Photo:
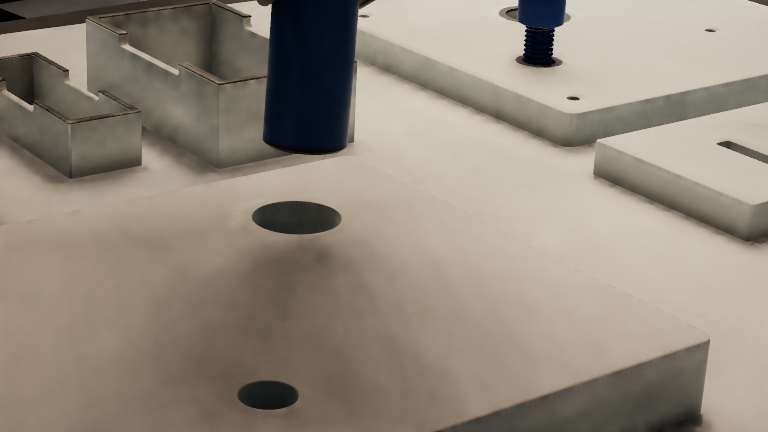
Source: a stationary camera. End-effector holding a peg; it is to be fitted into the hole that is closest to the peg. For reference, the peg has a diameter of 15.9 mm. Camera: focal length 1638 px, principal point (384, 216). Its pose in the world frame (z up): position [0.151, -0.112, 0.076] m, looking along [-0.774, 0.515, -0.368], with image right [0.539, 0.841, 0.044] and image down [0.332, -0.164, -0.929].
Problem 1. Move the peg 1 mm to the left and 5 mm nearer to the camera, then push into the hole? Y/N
No. That move goes the wrong way. Swing the peg's back end 3° to the left and 5° nearer to the camera, pivoting on its lower end. Move the peg 1 mm to the left and 5 mm further from the camera. Then push it straight in.
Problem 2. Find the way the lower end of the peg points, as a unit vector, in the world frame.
[0.05, -0.08, -1.00]
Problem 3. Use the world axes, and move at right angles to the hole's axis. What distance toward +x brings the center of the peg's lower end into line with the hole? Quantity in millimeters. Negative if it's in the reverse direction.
-5
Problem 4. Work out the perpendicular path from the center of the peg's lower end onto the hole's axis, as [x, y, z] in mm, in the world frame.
[-5.0, 1.6, 0.0]
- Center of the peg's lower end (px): (304, 144)
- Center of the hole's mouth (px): (296, 216)
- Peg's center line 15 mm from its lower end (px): (310, 65)
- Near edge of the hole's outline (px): (296, 233)
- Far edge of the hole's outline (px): (297, 200)
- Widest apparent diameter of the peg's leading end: 85 px
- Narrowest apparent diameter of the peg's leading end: 21 px
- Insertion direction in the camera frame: [-0.04, 0.93, 0.37]
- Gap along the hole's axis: 17 mm
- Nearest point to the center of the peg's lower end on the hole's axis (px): (299, 135)
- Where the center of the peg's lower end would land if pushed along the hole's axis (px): (302, 226)
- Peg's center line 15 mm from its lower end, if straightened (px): (307, 67)
